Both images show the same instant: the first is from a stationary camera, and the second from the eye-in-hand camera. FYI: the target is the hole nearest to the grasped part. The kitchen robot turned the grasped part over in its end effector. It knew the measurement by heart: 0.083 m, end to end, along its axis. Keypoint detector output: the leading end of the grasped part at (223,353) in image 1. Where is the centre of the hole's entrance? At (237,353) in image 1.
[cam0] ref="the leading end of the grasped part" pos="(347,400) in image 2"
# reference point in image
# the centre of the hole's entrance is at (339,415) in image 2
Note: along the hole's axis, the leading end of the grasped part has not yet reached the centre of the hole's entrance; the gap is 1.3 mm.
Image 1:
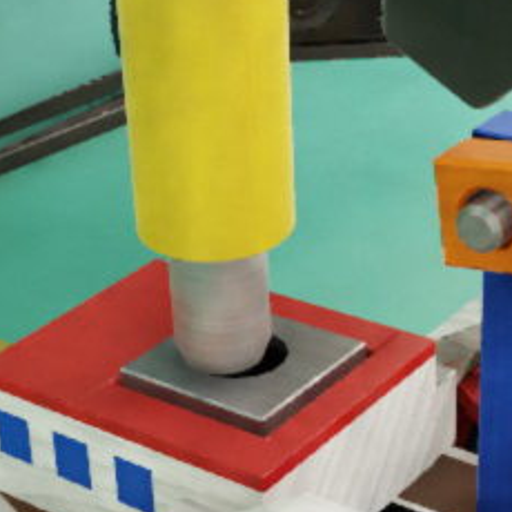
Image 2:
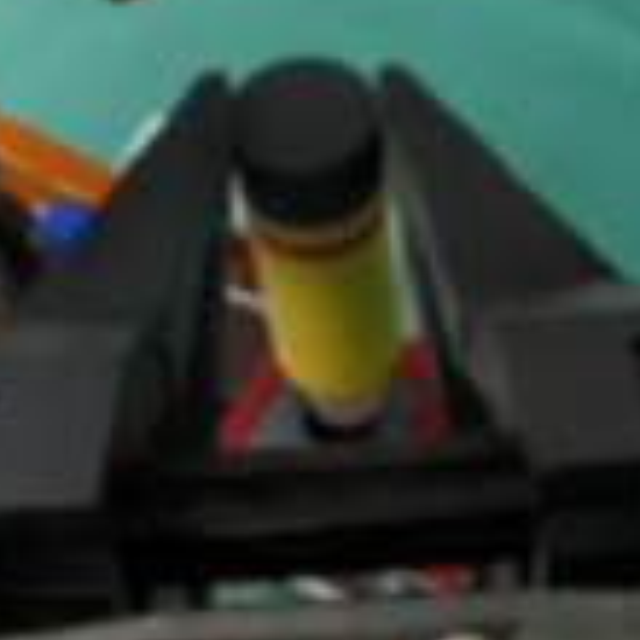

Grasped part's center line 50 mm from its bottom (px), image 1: (203,27)
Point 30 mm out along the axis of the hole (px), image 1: (227,164)
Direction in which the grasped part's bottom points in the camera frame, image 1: [0.09, 0.87, 0.48]
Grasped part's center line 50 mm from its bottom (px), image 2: (322,248)
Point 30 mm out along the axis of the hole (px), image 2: (326,339)
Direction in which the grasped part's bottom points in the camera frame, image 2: [0.05, 0.67, 0.74]
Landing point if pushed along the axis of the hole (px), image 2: (347,403)
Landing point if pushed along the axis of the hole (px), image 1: (224,361)

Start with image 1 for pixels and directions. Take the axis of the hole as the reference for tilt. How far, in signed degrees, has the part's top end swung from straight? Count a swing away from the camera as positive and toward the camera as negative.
-3°

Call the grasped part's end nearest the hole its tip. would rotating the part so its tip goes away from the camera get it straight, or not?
no

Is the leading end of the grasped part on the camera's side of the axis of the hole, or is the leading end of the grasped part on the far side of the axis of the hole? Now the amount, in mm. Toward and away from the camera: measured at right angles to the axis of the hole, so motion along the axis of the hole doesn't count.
Camera's side, 2.2 mm

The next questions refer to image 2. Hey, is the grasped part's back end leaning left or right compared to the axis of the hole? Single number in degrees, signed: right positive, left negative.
0
